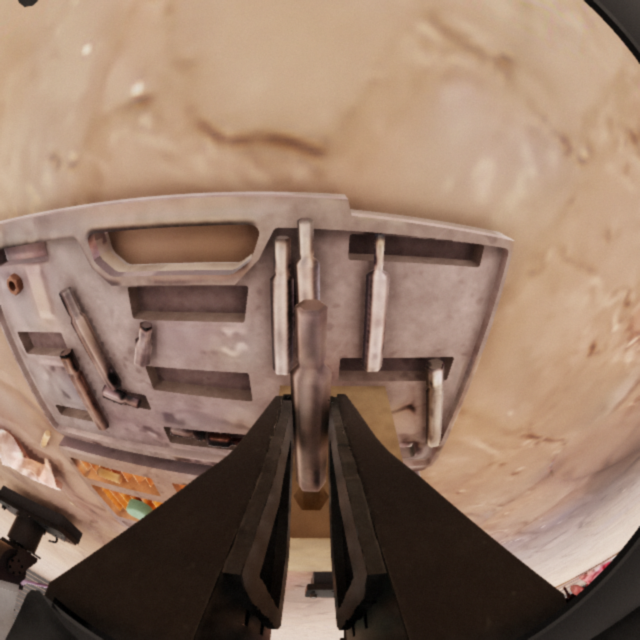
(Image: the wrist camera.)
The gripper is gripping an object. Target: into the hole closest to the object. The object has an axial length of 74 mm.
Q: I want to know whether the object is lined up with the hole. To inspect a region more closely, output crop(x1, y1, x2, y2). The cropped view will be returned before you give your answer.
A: crop(240, 400, 410, 570)
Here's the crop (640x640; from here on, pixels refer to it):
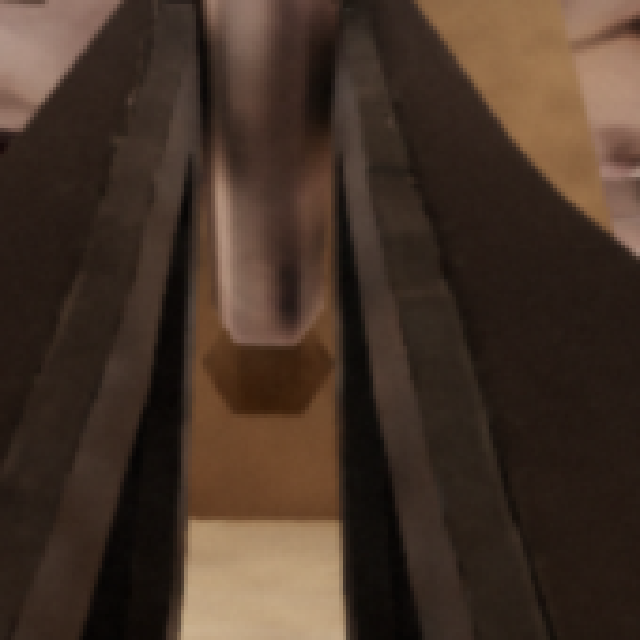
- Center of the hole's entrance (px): [268, 363]
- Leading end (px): [267, 308]
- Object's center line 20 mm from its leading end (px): [266, 190]
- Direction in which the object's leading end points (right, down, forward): [-0.02, 0.88, 0.48]
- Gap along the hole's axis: 18.5 mm
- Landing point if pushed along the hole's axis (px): [267, 388]
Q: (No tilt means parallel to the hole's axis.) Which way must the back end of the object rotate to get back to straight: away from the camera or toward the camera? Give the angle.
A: Toward the camera, 2°
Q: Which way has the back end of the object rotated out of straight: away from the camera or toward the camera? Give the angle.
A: Away from the camera, 2°
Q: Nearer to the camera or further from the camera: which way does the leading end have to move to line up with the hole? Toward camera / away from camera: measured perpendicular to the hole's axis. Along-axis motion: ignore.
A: Further
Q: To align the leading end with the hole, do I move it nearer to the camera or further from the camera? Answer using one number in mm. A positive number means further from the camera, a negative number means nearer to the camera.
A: 3.4
